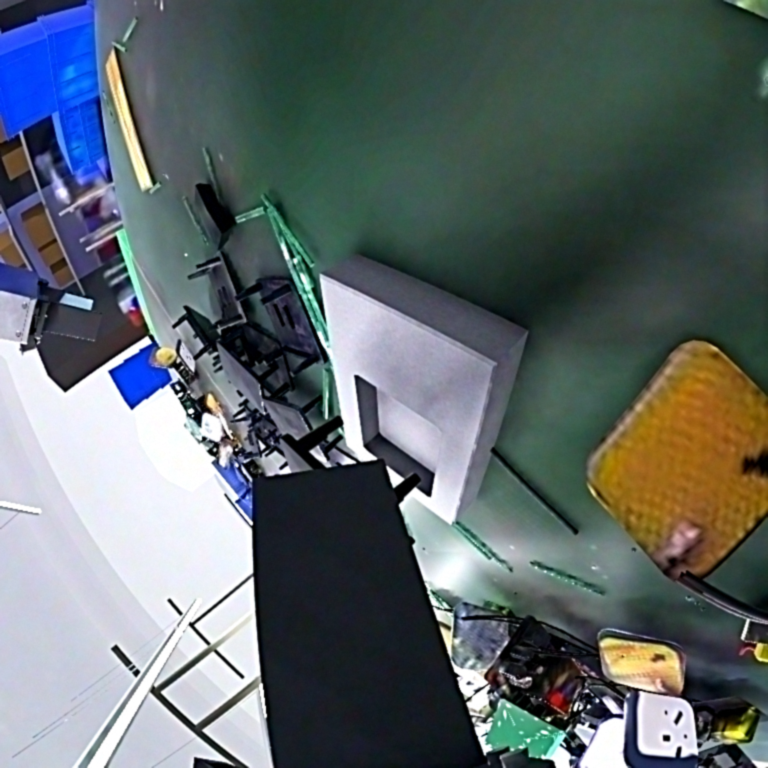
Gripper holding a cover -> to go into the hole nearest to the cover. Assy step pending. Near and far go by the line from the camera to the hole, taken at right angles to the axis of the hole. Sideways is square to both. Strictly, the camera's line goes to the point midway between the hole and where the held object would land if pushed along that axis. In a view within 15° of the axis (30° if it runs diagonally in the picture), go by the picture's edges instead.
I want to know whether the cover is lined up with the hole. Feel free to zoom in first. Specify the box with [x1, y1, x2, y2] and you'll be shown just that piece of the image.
[250, 320, 660, 730]
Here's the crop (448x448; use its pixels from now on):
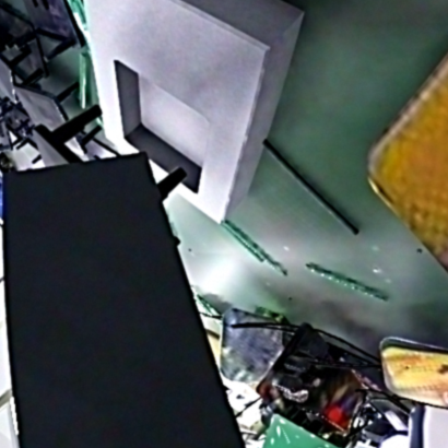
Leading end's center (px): (140, 179)
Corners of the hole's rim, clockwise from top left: (113, 56), (209, 120), (198, 196), (123, 139)
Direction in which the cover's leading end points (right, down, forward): [0.70, -0.49, 0.51]
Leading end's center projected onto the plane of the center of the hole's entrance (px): (193, 128)
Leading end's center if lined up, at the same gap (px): (110, 175)
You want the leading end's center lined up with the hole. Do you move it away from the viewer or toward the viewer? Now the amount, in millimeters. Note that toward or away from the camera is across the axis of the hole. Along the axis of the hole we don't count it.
19.0 mm away
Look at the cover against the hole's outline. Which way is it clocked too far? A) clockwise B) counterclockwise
B
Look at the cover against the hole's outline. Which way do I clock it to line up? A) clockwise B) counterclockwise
A
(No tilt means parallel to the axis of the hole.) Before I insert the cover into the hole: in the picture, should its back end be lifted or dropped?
Dropped
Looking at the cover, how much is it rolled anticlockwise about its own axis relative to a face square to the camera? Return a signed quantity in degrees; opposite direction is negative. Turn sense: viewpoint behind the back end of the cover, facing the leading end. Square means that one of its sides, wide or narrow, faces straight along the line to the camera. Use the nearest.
26.4
